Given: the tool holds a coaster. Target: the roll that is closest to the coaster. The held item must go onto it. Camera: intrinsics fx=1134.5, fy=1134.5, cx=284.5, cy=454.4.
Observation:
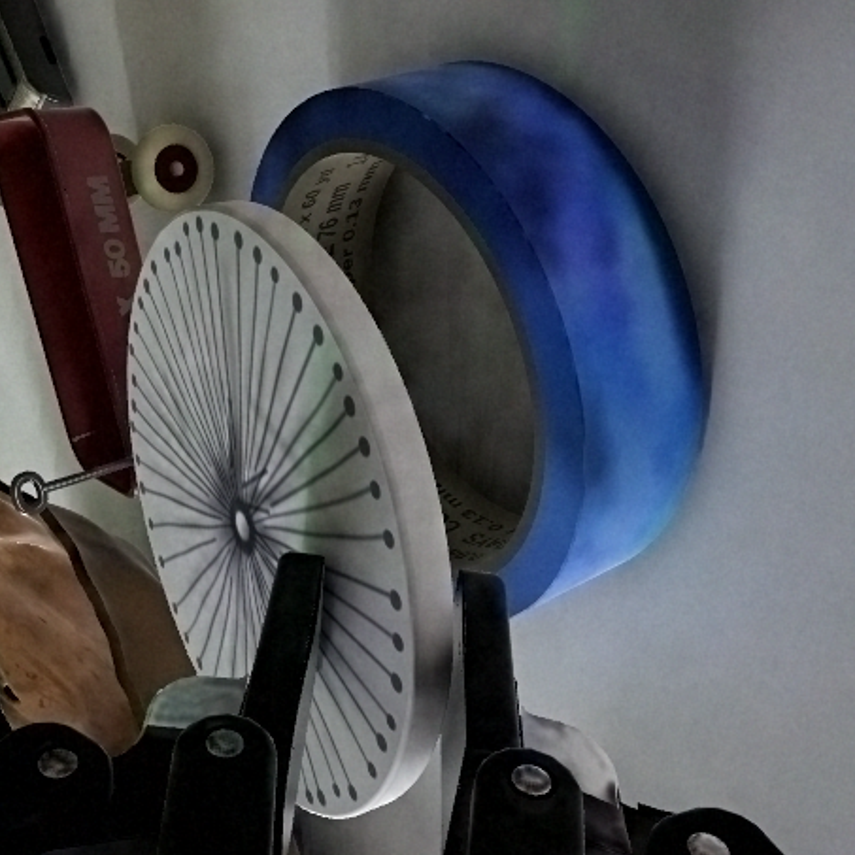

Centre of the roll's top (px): [384, 369]
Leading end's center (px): [279, 505]
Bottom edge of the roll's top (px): [483, 627]
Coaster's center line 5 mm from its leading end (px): [253, 512]
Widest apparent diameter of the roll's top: 558 px
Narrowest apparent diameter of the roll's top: 298 px
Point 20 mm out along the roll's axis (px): [287, 404]
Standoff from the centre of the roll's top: 2.50 cm
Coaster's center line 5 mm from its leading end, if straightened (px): [254, 516]
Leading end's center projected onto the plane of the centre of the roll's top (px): [397, 458]

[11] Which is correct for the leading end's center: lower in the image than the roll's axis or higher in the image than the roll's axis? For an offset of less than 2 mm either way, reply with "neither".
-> Lower

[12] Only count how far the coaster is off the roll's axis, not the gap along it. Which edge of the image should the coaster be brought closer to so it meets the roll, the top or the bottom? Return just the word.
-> top

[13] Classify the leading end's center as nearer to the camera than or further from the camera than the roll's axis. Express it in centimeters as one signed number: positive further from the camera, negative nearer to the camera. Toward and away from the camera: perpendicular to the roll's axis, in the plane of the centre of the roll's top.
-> 0.69

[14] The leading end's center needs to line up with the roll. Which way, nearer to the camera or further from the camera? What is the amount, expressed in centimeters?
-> Nearer, 0.69 cm

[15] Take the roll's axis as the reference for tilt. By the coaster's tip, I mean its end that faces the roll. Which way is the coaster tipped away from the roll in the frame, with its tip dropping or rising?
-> dropping
